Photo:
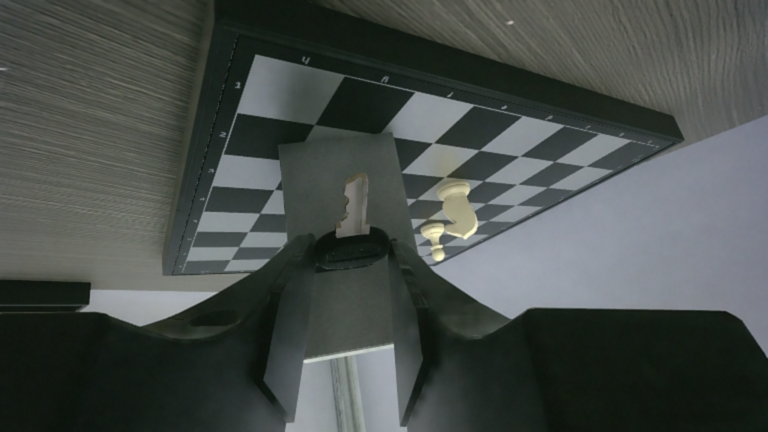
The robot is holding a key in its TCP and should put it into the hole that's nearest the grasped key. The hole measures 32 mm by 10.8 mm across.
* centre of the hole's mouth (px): (342, 257)
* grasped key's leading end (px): (352, 262)
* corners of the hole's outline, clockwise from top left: (305, 251), (374, 241), (378, 263), (307, 274)
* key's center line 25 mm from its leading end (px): (352, 237)
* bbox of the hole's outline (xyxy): [305, 241, 378, 274]
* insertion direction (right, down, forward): [-0.07, 0.36, 0.93]
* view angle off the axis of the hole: 16°
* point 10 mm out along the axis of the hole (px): (341, 251)
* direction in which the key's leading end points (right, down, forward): [-0.08, 0.43, 0.90]
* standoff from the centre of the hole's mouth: 26.9 mm

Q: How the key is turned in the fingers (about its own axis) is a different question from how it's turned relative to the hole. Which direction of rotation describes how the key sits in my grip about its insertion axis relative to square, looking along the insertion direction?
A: Counterclockwise

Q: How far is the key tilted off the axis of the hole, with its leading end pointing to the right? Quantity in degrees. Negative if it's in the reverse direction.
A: 0

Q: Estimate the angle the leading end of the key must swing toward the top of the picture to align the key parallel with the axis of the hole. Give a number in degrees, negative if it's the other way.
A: 4

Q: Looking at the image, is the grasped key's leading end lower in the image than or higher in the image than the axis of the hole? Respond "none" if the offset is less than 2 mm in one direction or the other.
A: lower

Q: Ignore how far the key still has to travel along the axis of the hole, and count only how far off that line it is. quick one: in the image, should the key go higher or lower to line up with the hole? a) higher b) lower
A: a

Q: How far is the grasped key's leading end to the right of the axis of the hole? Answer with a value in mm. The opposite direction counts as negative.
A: 4.9
